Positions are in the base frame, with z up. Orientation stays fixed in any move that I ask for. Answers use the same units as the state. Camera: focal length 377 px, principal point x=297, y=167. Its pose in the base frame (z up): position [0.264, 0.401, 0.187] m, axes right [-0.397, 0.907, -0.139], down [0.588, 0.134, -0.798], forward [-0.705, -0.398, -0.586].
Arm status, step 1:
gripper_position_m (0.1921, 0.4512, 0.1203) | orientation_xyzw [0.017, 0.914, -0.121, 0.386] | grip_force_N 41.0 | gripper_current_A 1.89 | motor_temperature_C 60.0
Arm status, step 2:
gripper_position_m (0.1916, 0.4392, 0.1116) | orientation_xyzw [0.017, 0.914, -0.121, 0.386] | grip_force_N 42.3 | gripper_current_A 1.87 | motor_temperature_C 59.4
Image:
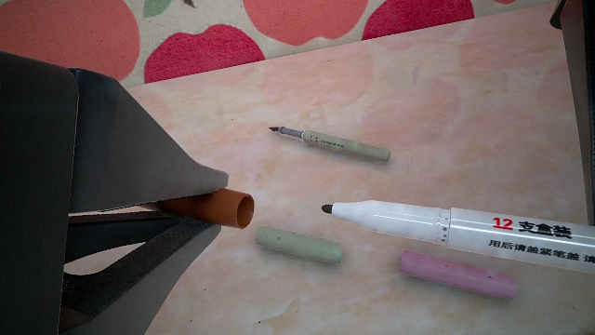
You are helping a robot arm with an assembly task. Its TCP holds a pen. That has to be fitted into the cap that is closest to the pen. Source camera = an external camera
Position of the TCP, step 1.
(0.1921, 0.4512, 0.1203)
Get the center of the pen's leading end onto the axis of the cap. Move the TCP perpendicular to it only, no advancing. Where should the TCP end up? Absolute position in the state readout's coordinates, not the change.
(0.1956, 0.4392, 0.1081)
